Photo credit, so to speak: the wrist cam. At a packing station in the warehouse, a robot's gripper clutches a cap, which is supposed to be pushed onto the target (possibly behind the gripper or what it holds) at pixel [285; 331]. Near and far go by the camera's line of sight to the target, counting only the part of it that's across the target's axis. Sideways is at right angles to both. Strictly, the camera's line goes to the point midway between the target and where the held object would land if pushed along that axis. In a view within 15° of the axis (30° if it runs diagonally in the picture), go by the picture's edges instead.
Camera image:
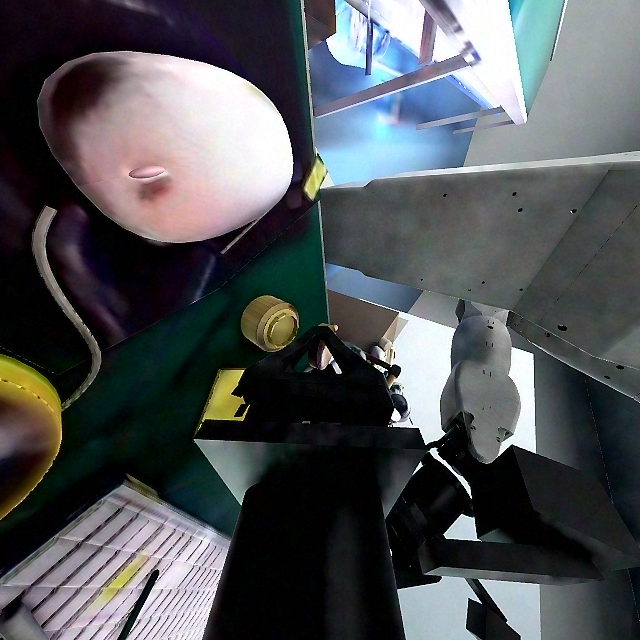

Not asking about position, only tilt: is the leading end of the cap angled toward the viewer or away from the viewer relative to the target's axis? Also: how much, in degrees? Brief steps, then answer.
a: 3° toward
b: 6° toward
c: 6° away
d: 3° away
Leading end at (318, 345)
10 mm back along its center line: (329, 347)
If it were straight, that would be at (327, 349)
The difference has a component of 0.5 px away from the viewer
At about 0.52 px/mm, that's 0.5 / 0.52 = 1.0 mm
Its rear end leans asin(1.0 / 10) = 6° that way, so its leading end points toward the viewer
So: b
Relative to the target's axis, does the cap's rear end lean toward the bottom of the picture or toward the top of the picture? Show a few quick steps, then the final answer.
Leading end at (318, 345)
10 mm back along its center line: (329, 347)
If it were straight, that would be at (327, 349)
The difference has a component of 2.5 px toward the top of the picture
At about 1.15 px/mm, that's 2.5 / 1.15 = 2.2 mm
Its rear end leans asin(2.2 / 10) = 13° that way, so its leading end points toward the bottom of the picture
So: up
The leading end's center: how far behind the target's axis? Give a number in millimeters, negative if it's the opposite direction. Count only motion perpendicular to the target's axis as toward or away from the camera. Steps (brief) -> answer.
Leading end at (318, 345), target at (285, 331)
Gap along the axis ≈ 30.7 mm
Pushed straight on, it lands at (295, 332)
Its miss has a component of 8.9 px away from the viewer
Scale that way ≈ 0.66 px/mm
Offset = 8.9 / 0.66 = 13.5 mm
So: 13.5
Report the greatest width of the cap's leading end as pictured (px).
45 px
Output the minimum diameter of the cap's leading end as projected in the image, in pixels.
18 px
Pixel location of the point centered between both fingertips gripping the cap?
(322, 347)
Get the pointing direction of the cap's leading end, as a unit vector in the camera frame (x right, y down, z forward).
[-0.89, -0.18, 0.42]
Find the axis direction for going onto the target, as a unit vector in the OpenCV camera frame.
[-0.76, -0.34, 0.54]
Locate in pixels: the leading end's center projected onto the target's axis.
(309, 345)
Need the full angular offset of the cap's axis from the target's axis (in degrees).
14°
